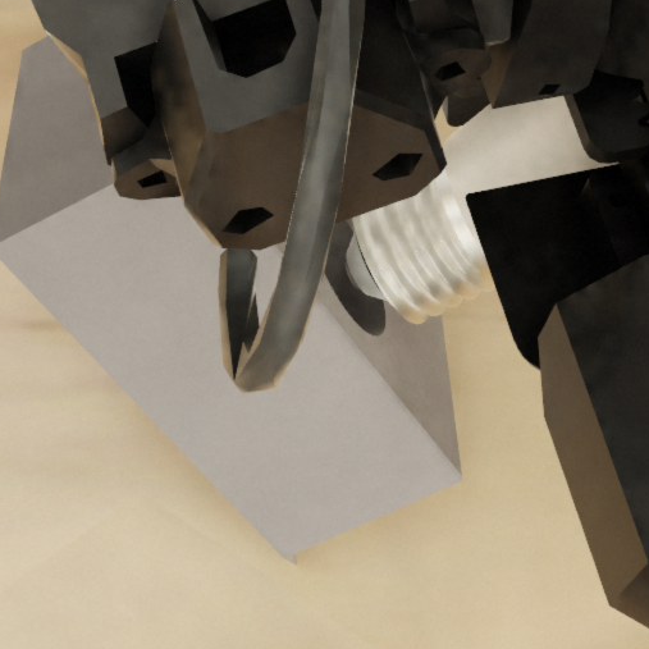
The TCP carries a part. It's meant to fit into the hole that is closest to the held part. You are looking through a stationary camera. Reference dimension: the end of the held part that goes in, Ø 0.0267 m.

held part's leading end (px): [352, 275]
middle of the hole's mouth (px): [347, 265]
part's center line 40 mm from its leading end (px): [545, 182]
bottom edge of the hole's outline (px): [380, 335]
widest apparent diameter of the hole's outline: 153 px
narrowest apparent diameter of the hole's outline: 45 px
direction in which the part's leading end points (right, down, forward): [-0.86, 0.42, 0.31]
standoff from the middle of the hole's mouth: 0.2 mm
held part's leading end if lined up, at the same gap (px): [348, 265]
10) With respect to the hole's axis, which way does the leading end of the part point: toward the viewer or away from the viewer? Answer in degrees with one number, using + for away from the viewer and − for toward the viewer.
1.4
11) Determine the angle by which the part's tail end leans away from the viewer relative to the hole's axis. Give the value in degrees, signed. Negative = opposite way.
-1.4
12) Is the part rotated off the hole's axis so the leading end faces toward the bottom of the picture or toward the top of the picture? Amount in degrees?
down, 0.2°
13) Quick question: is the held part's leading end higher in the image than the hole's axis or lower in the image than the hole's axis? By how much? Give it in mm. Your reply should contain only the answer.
lower, 2.1 mm
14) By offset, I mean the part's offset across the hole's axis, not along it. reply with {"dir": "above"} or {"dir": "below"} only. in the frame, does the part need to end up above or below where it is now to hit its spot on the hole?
{"dir": "above"}
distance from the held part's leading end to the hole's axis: 2.1 mm
